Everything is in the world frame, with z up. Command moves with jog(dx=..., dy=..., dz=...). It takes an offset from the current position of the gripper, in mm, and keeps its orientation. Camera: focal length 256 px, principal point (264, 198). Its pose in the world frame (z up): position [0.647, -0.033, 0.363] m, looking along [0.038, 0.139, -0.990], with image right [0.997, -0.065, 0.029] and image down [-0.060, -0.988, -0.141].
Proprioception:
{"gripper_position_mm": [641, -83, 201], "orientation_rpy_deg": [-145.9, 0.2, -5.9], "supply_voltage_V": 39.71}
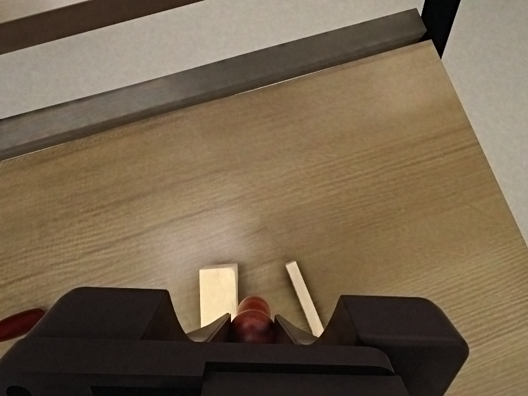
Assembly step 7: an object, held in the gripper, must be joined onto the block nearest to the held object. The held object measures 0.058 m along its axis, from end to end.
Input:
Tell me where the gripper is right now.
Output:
[641, -83, 201]
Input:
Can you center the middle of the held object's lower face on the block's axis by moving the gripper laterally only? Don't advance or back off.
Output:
jog(dx=-28, dy=1, dz=0)
